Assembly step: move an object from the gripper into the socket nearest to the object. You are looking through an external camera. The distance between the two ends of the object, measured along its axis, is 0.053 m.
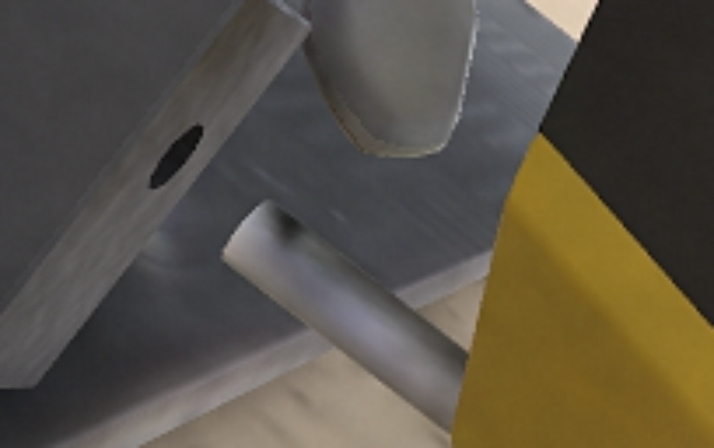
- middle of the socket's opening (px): (176, 157)
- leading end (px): (247, 229)
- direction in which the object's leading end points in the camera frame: [-0.79, -0.61, -0.04]
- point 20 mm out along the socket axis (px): (379, 316)
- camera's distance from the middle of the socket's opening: 18.9 cm
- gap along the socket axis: 9.4 mm
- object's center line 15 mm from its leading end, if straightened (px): (406, 354)
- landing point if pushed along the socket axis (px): (147, 151)
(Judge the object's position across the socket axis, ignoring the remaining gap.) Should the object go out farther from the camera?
Yes
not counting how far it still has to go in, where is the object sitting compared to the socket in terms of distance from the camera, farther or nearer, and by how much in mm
nearer, 7.7 mm
